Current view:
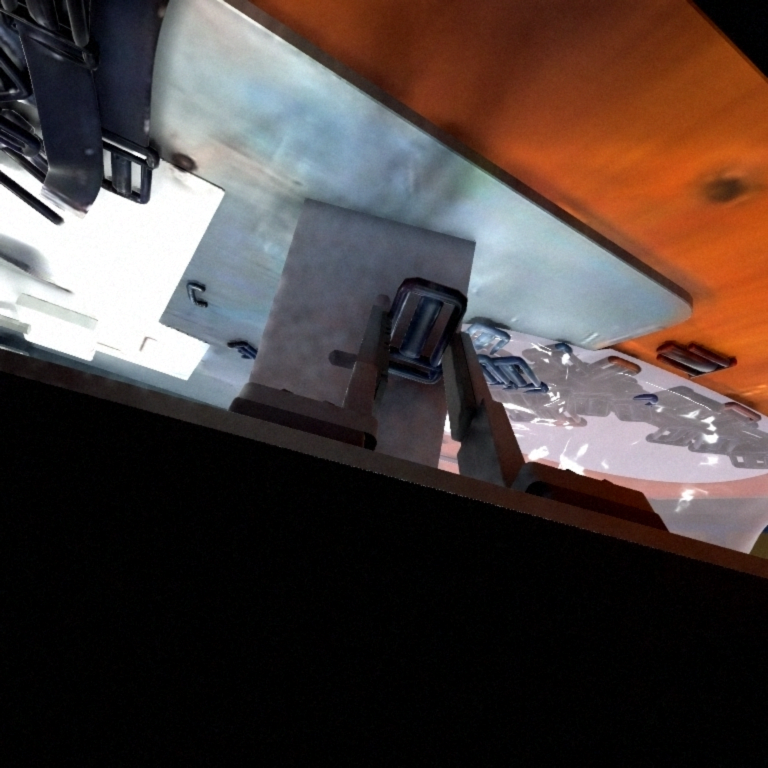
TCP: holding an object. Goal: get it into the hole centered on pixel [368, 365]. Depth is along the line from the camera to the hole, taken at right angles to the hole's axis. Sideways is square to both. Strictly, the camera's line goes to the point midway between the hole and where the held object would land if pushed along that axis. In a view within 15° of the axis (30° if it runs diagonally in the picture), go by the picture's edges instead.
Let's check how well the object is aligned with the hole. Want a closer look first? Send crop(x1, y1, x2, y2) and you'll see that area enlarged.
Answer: crop(260, 220, 500, 460)
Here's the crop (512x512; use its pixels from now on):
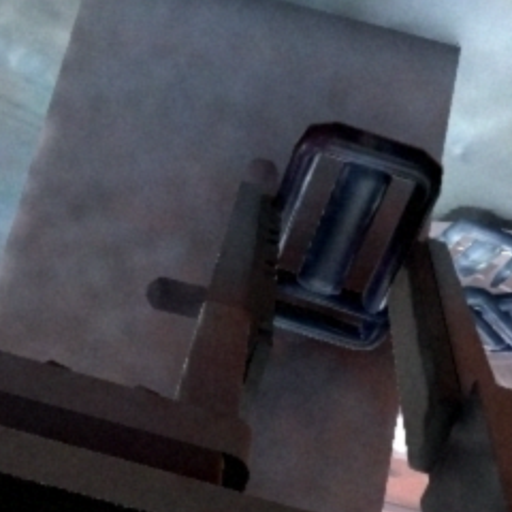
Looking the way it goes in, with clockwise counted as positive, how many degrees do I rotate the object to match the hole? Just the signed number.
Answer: -2
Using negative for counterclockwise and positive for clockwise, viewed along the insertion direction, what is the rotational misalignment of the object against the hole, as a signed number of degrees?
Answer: +2°
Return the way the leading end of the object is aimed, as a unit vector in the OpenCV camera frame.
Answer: [-0.26, 0.65, 0.71]
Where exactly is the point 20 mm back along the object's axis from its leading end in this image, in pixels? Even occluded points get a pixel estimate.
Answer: [332, 250]
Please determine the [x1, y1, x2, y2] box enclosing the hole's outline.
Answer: [145, 277, 314, 343]
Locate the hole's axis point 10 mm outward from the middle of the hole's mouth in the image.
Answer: [236, 290]
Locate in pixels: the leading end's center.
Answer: [298, 329]
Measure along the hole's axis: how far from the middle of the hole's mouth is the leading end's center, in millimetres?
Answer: 4 mm
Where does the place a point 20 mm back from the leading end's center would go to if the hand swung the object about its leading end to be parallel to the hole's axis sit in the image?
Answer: [319, 289]
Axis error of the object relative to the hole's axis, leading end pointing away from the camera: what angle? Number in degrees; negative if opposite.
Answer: -25
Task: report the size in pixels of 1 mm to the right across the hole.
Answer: 5.5
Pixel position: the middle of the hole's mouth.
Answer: [230, 310]
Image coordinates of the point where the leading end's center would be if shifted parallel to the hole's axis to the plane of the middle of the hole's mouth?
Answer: [295, 335]
